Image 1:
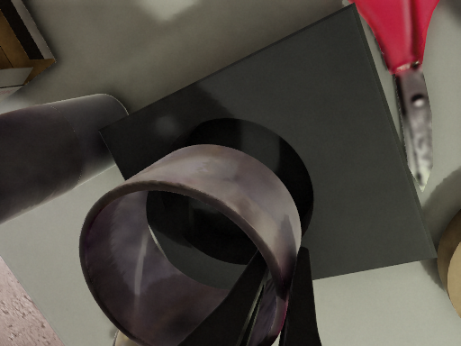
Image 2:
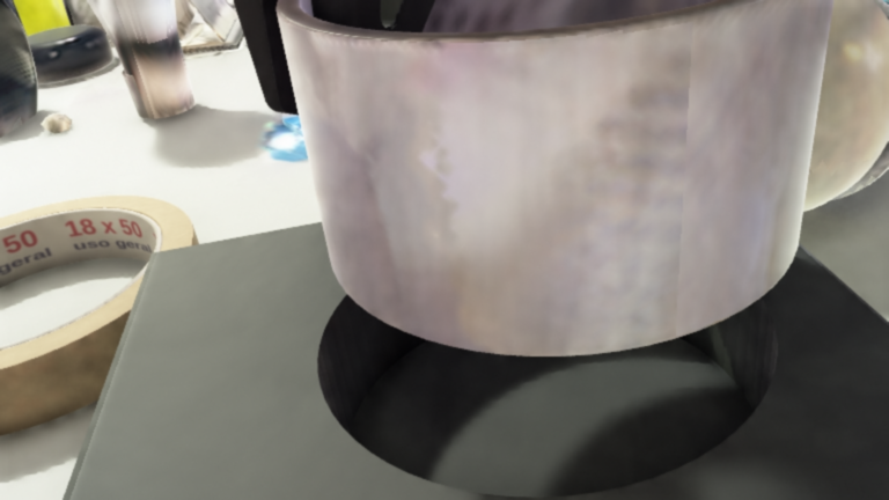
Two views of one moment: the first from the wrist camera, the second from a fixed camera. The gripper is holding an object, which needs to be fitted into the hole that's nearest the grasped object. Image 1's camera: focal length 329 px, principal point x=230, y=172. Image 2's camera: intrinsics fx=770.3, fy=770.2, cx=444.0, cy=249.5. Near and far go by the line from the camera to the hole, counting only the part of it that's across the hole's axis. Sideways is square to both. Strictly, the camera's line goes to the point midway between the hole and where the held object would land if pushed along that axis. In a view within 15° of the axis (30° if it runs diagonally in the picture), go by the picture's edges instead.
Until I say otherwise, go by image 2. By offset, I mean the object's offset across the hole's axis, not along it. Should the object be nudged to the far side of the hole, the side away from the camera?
No

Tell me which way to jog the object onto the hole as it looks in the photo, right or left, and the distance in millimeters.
Left, 4.2 millimeters
